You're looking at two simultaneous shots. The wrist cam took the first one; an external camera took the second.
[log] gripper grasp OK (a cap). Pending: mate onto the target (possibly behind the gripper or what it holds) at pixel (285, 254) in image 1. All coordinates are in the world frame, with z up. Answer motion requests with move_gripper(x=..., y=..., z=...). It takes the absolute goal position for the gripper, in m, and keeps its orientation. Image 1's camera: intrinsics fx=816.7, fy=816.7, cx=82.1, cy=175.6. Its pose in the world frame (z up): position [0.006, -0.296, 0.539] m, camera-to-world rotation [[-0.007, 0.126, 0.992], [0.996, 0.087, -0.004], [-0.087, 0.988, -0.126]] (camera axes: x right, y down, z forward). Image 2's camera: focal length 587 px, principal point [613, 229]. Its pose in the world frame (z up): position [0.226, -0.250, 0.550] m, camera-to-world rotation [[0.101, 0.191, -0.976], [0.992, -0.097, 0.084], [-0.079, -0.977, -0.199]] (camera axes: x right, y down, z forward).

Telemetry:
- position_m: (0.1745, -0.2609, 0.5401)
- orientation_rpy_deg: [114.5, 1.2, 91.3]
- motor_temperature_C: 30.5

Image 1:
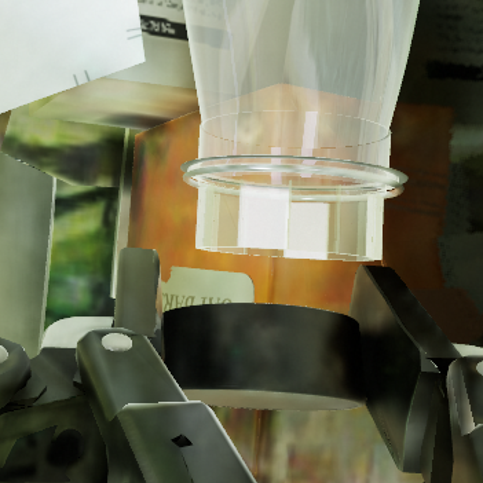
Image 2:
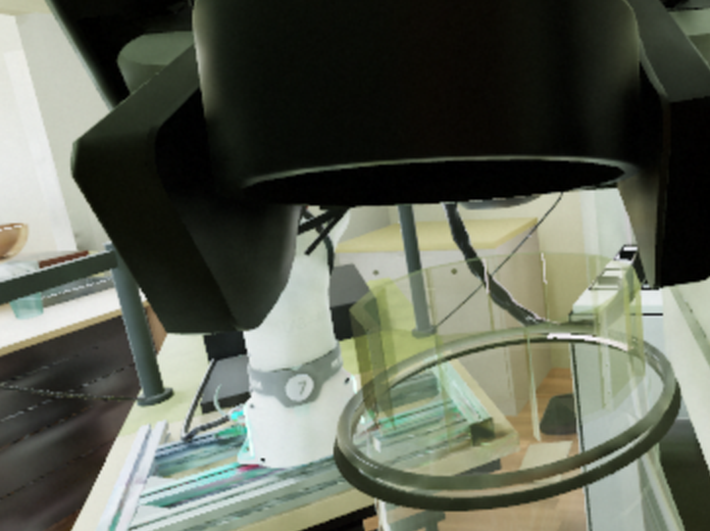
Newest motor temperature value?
30.5 C
